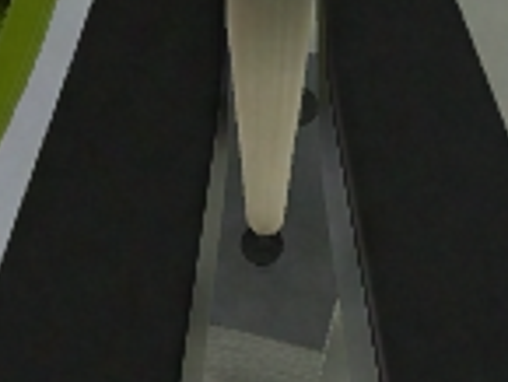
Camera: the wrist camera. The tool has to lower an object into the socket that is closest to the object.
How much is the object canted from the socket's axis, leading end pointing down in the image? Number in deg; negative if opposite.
-7.4
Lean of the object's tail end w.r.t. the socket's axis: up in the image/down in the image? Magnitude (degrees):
7.4 degrees down
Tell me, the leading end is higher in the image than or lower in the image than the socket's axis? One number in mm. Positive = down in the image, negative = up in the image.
-2.8
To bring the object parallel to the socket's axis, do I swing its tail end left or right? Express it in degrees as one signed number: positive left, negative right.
-0.6
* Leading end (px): (265, 216)
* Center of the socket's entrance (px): (261, 244)
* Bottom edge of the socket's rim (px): (261, 265)
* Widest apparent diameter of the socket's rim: 43 px
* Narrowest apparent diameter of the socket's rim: 43 px
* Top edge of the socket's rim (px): (261, 222)
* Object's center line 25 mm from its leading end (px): (265, 197)
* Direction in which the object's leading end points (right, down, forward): [0.01, 0.24, 0.97]
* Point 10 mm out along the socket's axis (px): (262, 228)
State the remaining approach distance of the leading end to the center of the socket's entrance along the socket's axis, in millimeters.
Can't tell exactly when looking along the axis: probably 0 to 12 mm. A look from the side would help.
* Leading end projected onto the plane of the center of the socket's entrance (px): (264, 224)
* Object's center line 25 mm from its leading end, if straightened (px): (267, 171)
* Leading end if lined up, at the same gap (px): (262, 237)
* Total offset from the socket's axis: 2.8 mm
